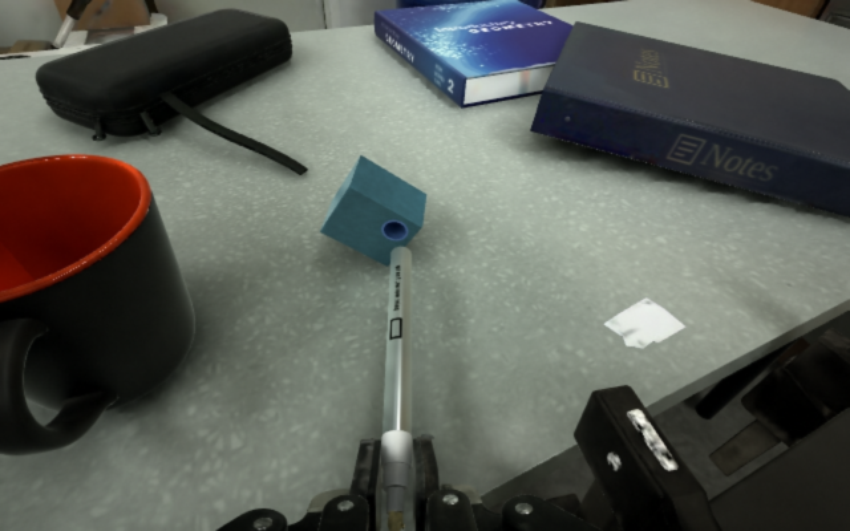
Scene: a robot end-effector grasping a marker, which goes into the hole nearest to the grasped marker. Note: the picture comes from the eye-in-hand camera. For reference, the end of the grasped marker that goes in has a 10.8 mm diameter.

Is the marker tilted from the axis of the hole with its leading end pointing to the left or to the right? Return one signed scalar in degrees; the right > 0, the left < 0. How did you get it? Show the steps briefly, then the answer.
Leading end at [401, 252]
50 mm back along its center line: [399, 329]
If it were straight, that would be at [387, 328]
The difference has a component of 11.5 px to the right
At about 2.25 px/mm, that's 11.5 / 2.25 = 5.1 mm
Its rear end leans asin(5.1 / 50) = 6° that way, so its leading end points to the left
So: -6
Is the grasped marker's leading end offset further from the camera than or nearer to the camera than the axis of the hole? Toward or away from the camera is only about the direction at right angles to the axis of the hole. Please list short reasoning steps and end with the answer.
Leading end at [401, 252], hole at [394, 230]
Gap along the axis ≈ 20.6 mm
Pushed straight in, it lands at [405, 228]
Its miss has a component of 4.6 px nearer to the camera
Scale that way ≈ 1.36 px/mm
Offset = 4.6 / 1.36 = 3.4 mm
So: Nearer
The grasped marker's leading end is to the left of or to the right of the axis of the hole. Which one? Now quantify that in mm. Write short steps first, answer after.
Leading end at [401, 252], hole at [394, 230]
Gap along the axis ≈ 20.6 mm
Pushed straight in, it lands at [405, 228]
Its miss has a component of 9.9 px to the right
Scale that way ≈ 1.78 px/mm
Offset = 9.9 / 1.78 = 5.6 mm
So: Right, 5.6 mm
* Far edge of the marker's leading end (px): [399, 260]
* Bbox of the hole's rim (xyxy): [383, 221, 405, 239]
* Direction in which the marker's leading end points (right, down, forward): [-0.03, -0.70, 0.71]
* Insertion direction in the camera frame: [0.08, -0.70, 0.71]
